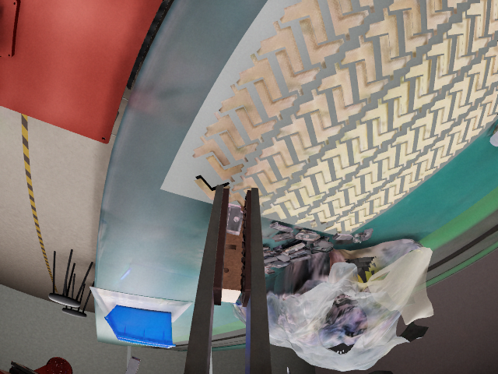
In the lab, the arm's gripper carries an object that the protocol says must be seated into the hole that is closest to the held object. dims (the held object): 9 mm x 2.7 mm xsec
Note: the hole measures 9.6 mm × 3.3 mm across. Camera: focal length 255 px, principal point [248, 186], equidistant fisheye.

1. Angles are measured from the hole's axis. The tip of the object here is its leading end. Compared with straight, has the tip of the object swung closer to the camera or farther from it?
closer

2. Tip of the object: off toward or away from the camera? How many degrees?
Toward, 10.9°

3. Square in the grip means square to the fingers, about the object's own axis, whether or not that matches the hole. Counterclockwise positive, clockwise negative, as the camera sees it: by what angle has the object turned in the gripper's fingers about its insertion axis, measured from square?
-7.9°

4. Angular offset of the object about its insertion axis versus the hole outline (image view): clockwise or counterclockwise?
clockwise

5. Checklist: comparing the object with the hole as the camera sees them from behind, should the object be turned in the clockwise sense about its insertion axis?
No

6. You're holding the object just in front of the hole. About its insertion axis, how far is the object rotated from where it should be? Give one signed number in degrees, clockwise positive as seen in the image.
+6.8°

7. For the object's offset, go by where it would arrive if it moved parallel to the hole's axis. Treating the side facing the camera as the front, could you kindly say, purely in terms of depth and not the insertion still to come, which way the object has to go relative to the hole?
Toward the front

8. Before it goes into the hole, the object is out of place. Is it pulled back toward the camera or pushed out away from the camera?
Pushed out

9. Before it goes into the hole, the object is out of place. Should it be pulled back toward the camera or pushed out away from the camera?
Pulled back
